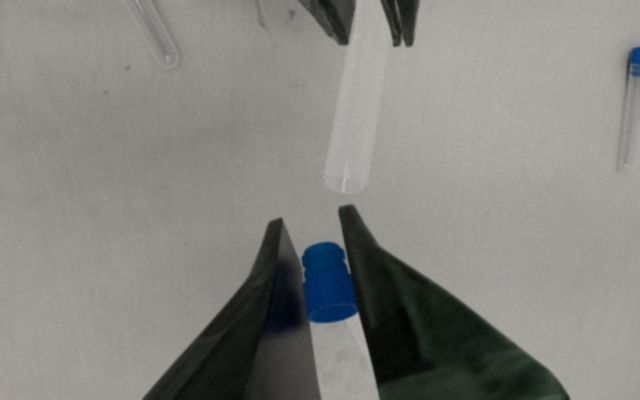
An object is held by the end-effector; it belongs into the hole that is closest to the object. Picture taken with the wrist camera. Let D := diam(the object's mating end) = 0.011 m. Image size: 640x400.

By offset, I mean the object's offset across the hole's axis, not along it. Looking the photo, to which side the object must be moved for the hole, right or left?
Right

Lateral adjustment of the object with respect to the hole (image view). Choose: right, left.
Right

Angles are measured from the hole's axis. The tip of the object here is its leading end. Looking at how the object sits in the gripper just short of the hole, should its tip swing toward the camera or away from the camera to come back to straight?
Its tip should swing 13° toward the camera.

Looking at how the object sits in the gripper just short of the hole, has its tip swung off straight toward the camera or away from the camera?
Its tip has swung 13° away from the camera.

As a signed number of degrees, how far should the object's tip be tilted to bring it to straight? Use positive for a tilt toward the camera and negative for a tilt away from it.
+13°

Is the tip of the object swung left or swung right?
It's swung left.

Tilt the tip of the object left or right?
Right

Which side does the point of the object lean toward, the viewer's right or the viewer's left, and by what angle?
The viewer's left, 19°

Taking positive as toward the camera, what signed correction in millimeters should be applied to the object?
-1.5 mm
